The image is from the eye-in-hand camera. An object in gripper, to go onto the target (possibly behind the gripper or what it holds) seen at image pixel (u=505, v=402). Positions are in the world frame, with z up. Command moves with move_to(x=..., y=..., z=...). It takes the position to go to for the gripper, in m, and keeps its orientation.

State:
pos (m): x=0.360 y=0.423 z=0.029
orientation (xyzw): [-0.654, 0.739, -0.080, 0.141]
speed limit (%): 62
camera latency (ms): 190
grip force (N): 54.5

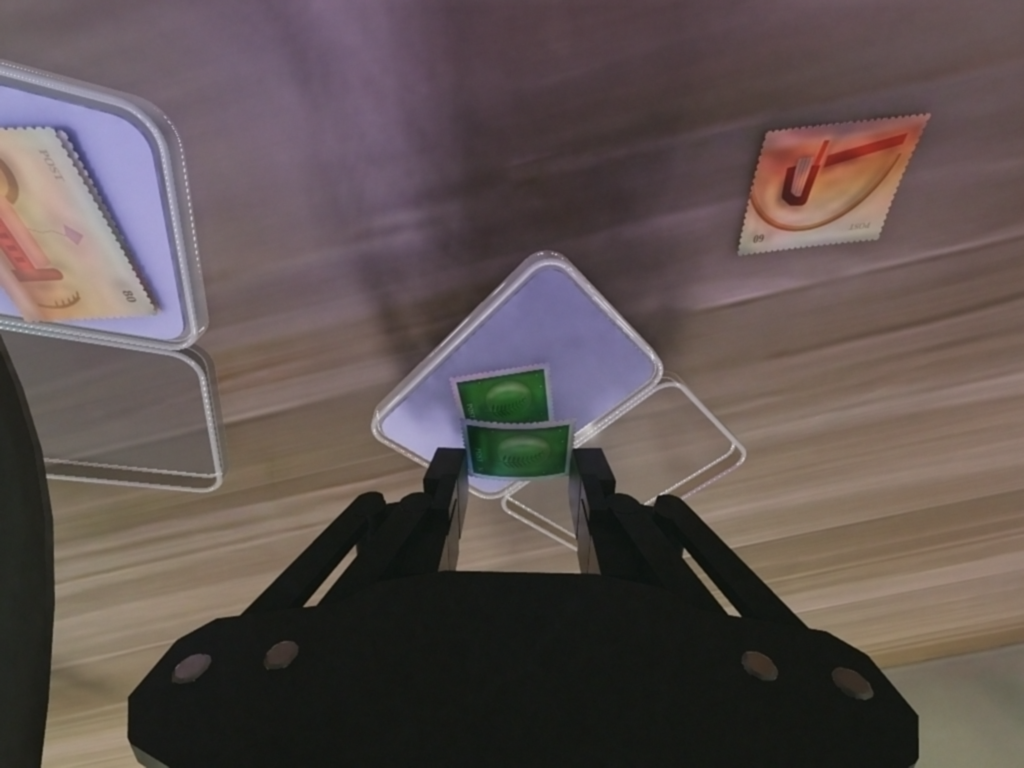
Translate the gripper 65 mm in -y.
move_to(x=0.360, y=0.358, z=0.029)
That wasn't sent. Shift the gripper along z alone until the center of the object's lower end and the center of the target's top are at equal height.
move_to(x=0.360, y=0.423, z=0.009)
